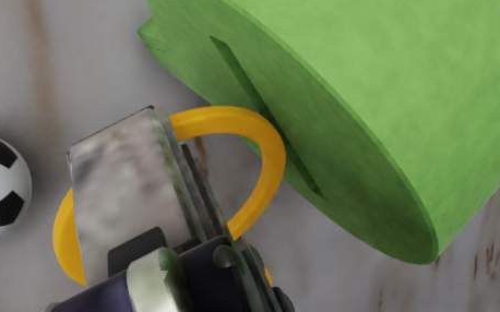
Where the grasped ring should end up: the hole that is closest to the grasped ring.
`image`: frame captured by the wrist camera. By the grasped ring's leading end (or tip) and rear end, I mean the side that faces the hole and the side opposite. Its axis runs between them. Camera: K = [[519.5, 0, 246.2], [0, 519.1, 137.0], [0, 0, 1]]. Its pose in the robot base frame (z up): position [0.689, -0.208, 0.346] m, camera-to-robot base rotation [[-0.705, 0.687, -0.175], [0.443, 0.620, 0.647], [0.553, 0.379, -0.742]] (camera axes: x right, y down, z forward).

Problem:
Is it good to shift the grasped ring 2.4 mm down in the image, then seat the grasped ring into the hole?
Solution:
No. That move goes the wrong way. Tilt the grasped ring's rear end 10.4 degrees down in the image and 4.1 degrees closer to the camera, pivoting on its leading end. Twist it 15.2 degrees counterclockwise, as seen from its rear end. Shift the grasped ring 2.4 mm up in the image. Then guide it straight in.
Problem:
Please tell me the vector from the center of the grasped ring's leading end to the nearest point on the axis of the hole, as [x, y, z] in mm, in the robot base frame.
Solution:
[0.0, -2.1, -1.3]
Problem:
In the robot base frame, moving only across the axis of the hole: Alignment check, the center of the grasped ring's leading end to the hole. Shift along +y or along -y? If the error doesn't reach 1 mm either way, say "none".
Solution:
-y
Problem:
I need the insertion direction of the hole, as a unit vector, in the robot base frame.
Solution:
[-1.00, 0.00, 0.00]
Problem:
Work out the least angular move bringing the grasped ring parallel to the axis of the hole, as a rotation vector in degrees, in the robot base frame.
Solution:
[0, -10, 5]
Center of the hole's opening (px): (275, 129)
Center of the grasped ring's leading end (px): (280, 137)
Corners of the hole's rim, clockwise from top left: (207, 34), (226, 43), (328, 202), (310, 189)
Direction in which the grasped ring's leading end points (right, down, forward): [0.83, -0.56, 0.10]
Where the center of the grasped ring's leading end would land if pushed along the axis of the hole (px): (281, 136)
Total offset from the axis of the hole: 2.4 mm
